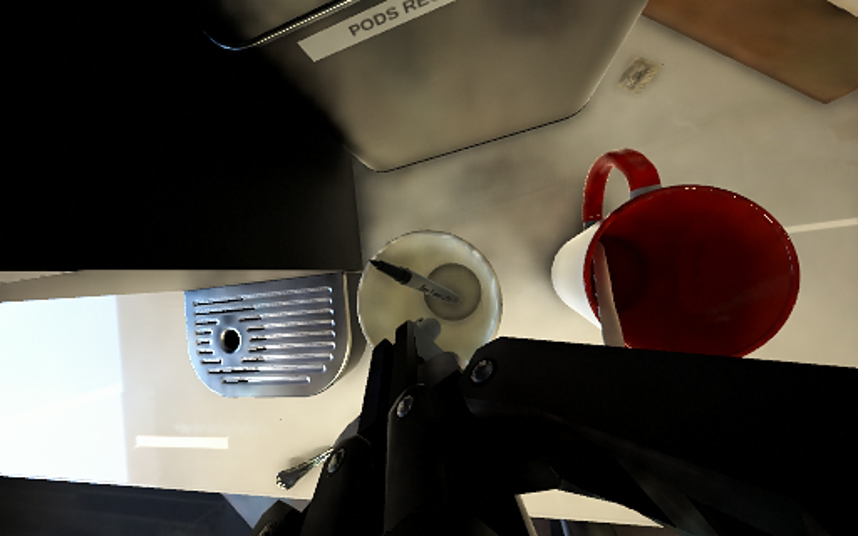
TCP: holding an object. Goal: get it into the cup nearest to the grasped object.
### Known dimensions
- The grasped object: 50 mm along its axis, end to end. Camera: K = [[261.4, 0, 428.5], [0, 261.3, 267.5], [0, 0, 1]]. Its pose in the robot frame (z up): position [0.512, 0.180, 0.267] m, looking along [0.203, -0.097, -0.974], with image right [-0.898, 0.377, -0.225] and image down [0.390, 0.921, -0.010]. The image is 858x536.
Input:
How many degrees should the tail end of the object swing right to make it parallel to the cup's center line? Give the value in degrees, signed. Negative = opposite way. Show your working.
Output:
Leading end at (430, 329)
10 mm back along its center line: (426, 332)
If it were straight, that would be at (425, 333)
The difference has a component of 0.5 px right
At about 1.97 px/mm, that's 0.5 / 1.97 = 0.3 mm
Its tail end leans asin(0.3 / 10) = 2° that way, so its leading end points left
Answer: -2
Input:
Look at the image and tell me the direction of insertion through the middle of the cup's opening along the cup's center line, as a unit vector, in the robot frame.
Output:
[0.00, 0.00, -1.00]
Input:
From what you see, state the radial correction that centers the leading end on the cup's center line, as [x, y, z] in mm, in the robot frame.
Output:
[1.7, -13.1, 0.0]
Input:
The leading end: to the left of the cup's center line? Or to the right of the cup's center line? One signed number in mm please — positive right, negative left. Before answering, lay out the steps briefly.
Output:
Leading end at (430, 329), cup at (424, 303)
Gap along the axis ≈ 14.8 mm
Pushed straight in, it lands at (435, 323)
Its miss has a component of 11.1 px right
Scale that way ≈ 1.65 px/mm
Offset = 11.1 / 1.65 = 6.7 mm
Answer: 6.7
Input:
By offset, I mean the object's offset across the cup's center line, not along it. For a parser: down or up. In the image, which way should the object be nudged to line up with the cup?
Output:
up
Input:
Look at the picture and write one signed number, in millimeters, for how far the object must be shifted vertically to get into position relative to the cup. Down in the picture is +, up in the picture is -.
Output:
-11.4 mm
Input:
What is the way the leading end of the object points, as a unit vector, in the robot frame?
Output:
[0.04, 0.04, -1.00]
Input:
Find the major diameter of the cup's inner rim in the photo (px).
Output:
141 px
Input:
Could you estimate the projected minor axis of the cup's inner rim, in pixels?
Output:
135 px
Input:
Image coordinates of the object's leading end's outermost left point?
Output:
(419, 328)
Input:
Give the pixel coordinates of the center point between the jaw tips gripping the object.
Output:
(412, 350)
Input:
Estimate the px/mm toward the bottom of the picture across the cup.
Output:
1.7
